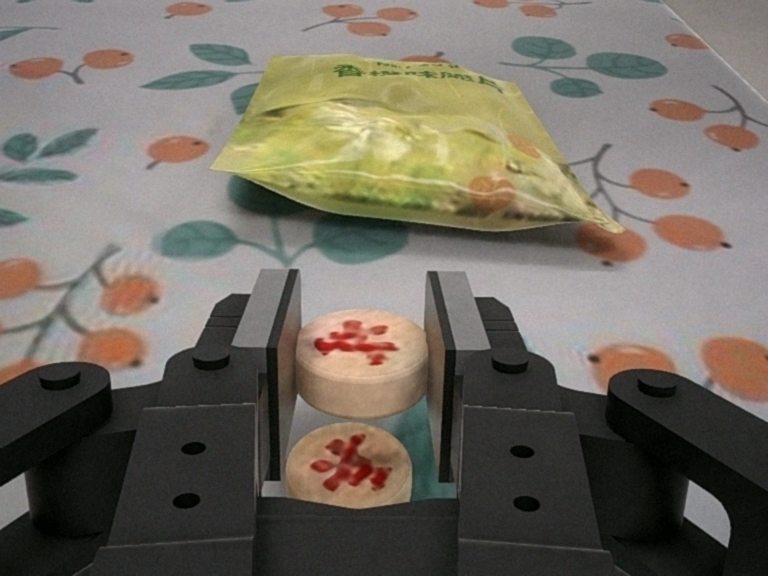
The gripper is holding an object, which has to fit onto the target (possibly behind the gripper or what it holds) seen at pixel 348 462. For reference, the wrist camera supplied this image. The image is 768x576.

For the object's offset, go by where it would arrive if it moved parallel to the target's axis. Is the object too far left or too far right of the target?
right
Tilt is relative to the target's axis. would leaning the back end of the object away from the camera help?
no
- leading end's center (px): (361, 384)
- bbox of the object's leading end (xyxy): [294, 349, 429, 423]
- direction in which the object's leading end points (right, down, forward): [-0.02, 0.89, 0.45]
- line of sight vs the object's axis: 57°
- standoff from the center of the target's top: 20.0 mm
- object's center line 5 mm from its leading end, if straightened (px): (362, 362)
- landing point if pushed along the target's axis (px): (360, 462)
